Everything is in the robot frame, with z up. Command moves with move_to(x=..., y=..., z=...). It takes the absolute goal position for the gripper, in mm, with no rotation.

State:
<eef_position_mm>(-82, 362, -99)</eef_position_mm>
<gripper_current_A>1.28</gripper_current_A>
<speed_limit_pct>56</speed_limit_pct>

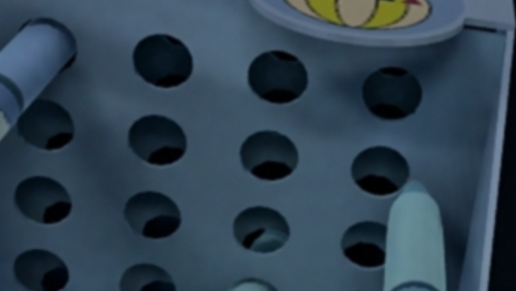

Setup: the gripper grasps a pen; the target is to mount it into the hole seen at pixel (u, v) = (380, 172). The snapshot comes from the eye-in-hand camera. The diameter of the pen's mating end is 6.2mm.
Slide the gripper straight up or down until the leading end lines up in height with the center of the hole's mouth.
move_to(x=-82, y=362, z=-101)
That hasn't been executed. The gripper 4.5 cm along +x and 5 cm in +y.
move_to(x=-37, y=412, z=-99)
